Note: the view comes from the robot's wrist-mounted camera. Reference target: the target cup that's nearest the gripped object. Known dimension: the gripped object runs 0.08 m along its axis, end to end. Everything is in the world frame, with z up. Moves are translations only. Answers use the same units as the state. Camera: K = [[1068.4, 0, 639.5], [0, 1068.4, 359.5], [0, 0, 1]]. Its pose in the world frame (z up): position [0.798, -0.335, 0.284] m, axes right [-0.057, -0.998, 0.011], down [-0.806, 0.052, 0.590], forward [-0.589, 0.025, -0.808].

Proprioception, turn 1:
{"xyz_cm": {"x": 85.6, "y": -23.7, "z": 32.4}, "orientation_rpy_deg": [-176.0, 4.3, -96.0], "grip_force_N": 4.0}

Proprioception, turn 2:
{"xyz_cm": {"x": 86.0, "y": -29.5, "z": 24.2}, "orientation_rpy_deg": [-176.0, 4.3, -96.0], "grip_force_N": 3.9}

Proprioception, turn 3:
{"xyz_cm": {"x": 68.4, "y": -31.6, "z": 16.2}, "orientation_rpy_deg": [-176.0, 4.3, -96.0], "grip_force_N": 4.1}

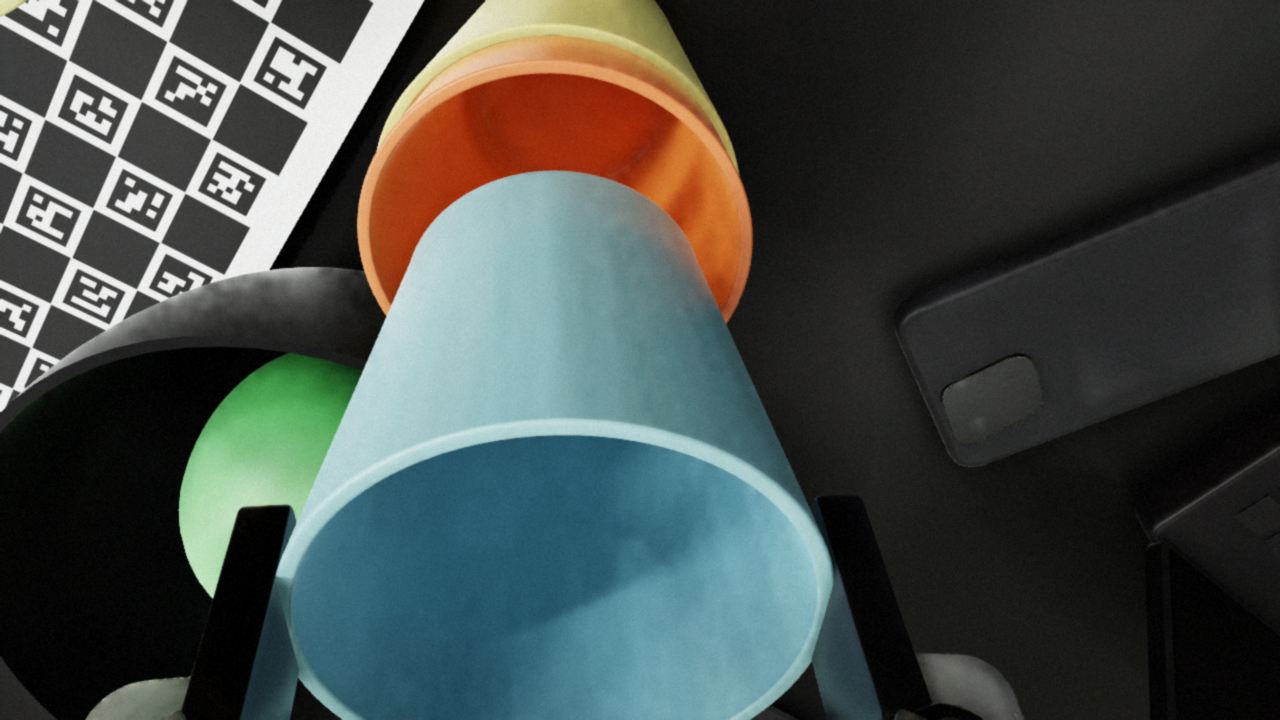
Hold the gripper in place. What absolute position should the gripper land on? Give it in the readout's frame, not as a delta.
{"x": 68.4, "y": -31.6, "z": 16.2}

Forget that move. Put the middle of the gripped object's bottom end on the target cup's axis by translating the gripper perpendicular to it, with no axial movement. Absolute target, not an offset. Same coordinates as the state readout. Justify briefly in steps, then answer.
Now at {"x": 68.4, "y": -31.6, "z": 16.2}
Move by {"x": 0.7, "y": -0.1, "z": 0.0}
x: 68.4 + 0.7 = 69.1
y: -31.6 - 0.1 = -31.7
z: 16.2 + 0.0 = 16.2
Answer: {"x": 69.1, "y": -31.7, "z": 16.2}

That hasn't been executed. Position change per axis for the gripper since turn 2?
{"x": -17.6, "y": -2.1, "z": -8.0}
